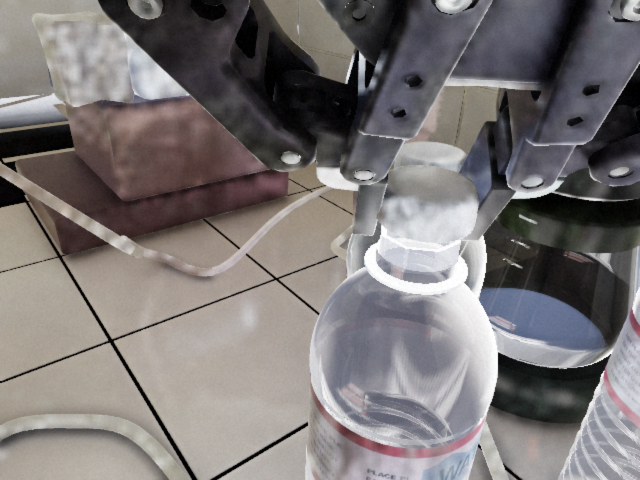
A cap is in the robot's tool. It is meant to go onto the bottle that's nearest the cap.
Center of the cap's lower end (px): (423, 217)
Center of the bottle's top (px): (420, 231)
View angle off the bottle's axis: 63°
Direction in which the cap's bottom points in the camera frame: [-0.04, 0.84, 0.54]
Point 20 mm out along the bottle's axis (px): (429, 169)
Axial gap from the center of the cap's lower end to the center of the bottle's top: 3.1 mm
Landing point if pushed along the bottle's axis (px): (422, 226)

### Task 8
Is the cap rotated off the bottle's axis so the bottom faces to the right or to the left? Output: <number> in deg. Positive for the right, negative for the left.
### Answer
-1

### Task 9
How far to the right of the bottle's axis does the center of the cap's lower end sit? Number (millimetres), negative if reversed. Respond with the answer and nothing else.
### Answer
0.4

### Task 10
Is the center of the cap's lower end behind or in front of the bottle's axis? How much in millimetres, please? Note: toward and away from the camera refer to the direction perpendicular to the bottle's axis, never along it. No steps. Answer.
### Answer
3.7 mm behind

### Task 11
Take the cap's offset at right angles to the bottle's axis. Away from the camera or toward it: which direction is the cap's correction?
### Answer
Toward the camera.
